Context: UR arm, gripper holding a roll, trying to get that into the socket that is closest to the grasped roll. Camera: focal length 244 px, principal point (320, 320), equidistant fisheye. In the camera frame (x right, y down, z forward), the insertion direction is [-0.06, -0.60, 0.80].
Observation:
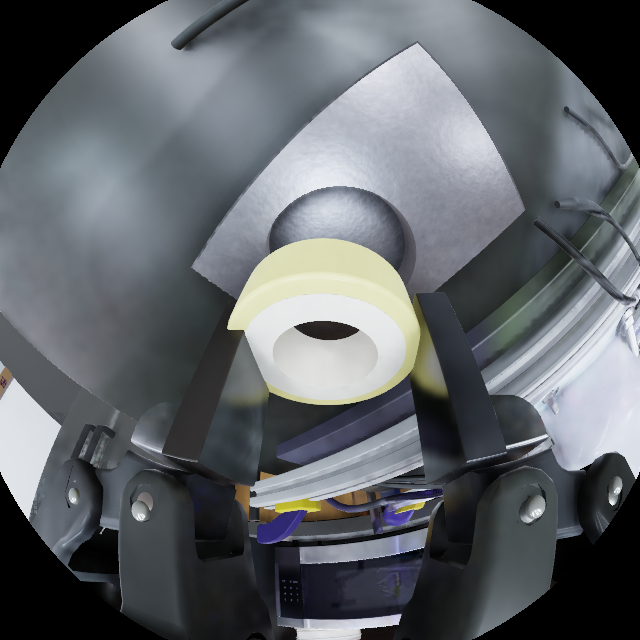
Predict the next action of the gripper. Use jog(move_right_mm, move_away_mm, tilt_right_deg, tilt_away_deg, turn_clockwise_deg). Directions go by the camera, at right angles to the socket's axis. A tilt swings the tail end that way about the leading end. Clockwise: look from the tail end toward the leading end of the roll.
jog(7.7, -7.1, 4, -1, 0)
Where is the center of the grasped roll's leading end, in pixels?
(327, 310)
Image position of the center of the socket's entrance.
(344, 259)
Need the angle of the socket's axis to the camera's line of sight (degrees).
24°
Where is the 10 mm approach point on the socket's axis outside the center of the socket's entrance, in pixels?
(349, 275)
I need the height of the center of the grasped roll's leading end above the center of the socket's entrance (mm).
12.8 mm
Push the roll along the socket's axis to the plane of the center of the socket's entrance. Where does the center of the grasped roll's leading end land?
(324, 286)
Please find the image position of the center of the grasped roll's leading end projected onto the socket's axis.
(351, 280)
